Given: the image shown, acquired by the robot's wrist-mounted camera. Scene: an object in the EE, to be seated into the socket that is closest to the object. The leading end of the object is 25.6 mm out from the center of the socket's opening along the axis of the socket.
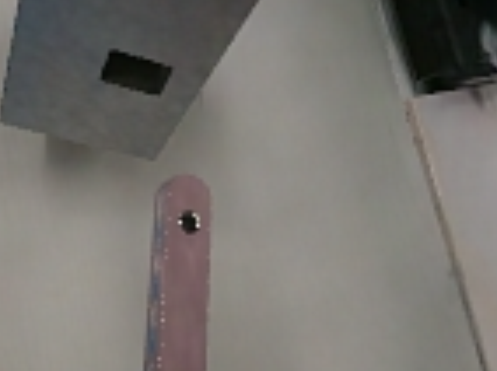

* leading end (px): (184, 177)
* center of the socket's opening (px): (135, 74)
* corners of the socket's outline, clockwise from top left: (110, 48), (175, 67), (158, 97), (97, 80)
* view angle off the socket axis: 46°
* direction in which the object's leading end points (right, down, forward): [0.07, -0.95, 0.32]
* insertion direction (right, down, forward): [0.05, -0.84, 0.55]
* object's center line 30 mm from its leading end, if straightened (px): (182, 294)
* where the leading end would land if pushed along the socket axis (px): (185, 99)

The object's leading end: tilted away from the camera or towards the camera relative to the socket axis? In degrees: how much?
towards, 15°

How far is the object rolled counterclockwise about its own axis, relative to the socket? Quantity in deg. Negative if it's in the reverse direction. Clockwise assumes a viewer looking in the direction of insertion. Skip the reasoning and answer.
-8

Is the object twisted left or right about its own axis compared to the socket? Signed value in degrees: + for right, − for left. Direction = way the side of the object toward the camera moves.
8

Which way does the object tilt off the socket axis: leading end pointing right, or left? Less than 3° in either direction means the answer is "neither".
neither

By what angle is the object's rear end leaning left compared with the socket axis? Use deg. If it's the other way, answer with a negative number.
1

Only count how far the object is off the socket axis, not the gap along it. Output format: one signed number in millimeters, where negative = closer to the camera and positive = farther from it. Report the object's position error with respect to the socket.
8.7

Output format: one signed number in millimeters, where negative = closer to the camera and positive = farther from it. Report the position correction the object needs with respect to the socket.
-8.7
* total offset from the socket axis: 16.1 mm
